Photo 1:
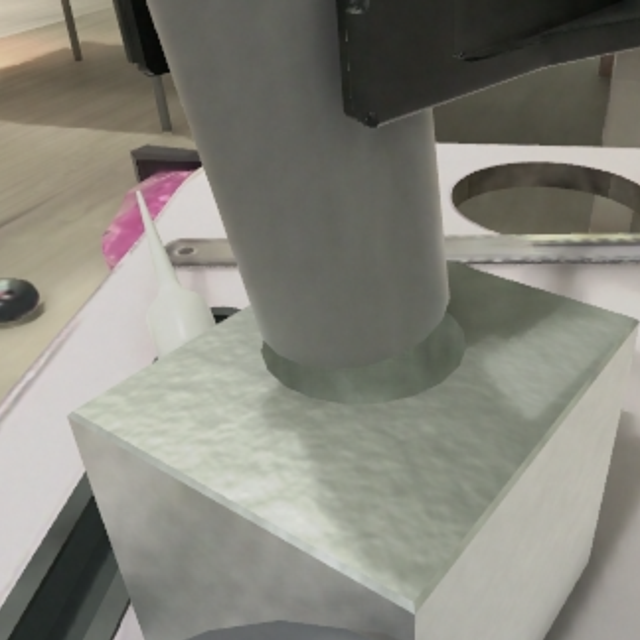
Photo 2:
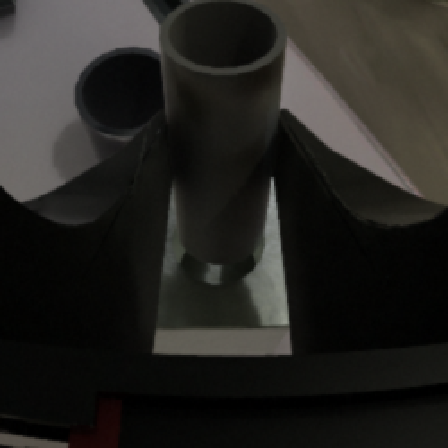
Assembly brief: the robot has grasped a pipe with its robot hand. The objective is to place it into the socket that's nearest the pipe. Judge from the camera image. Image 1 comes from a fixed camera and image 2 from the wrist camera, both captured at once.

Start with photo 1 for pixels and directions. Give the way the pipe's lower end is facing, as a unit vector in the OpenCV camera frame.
[0.09, 0.71, 0.70]

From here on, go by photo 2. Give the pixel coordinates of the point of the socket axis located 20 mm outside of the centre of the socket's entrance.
[219, 216]

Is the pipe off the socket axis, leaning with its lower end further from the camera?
no

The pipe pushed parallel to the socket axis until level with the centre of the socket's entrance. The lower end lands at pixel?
[220, 235]

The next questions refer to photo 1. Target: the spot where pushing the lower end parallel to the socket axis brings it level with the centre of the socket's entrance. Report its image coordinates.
[354, 344]

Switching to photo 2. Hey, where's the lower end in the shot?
[220, 227]

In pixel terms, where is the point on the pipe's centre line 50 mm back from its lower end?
[222, 116]

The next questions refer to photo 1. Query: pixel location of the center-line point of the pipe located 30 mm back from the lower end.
[308, 91]

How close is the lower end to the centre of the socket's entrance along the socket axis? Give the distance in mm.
7.5 mm

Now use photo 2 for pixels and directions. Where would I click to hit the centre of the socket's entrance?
[218, 240]

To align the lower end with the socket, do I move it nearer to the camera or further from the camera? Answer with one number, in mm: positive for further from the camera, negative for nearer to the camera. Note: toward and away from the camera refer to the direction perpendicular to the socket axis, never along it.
-1.6

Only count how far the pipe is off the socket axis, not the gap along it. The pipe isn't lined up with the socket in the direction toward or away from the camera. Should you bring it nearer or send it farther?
Nearer

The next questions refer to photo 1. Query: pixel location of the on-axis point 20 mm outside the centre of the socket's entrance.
[359, 213]

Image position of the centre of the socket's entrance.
[364, 340]

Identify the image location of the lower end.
[352, 299]
